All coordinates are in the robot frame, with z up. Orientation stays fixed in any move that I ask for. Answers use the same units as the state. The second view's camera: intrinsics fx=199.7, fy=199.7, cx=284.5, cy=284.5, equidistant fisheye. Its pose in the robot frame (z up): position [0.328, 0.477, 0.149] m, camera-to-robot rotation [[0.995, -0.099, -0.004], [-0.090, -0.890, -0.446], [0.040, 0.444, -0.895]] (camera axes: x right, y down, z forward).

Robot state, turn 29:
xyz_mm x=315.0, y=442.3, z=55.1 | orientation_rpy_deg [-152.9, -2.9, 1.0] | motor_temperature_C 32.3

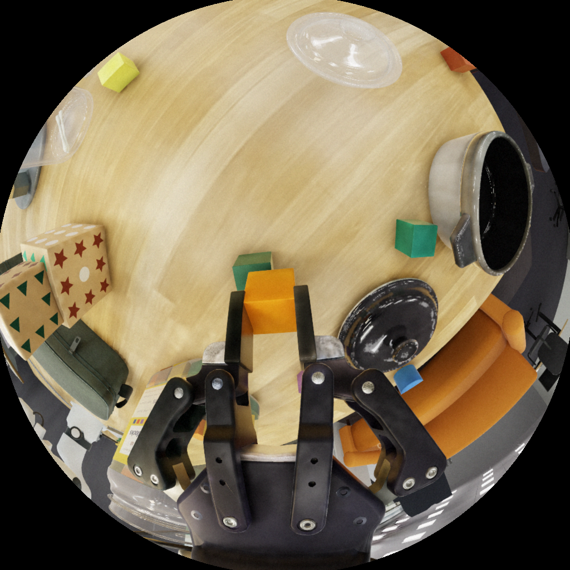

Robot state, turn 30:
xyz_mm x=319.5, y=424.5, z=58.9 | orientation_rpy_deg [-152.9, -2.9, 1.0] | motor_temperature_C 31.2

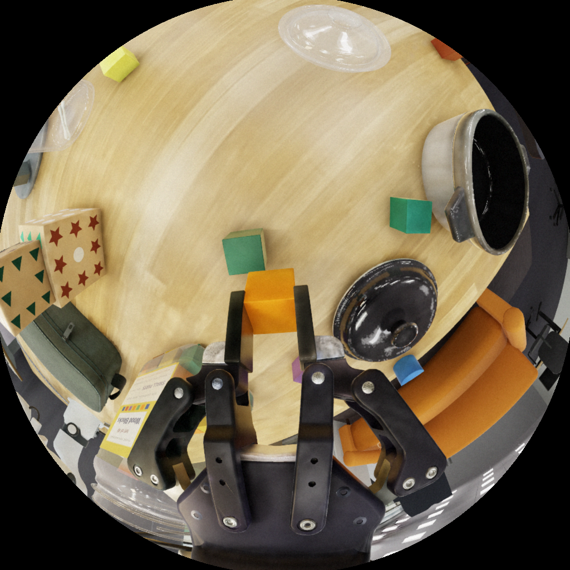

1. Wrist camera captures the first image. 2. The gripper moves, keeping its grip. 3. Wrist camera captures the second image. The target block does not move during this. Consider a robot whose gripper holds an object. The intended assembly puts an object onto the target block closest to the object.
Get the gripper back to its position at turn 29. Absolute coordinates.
x=315.0, y=442.3, z=55.1
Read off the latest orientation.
[-152.9, -2.9, 1.0]
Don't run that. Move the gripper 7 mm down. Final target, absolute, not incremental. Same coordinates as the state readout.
x=319.5, y=424.5, z=51.9
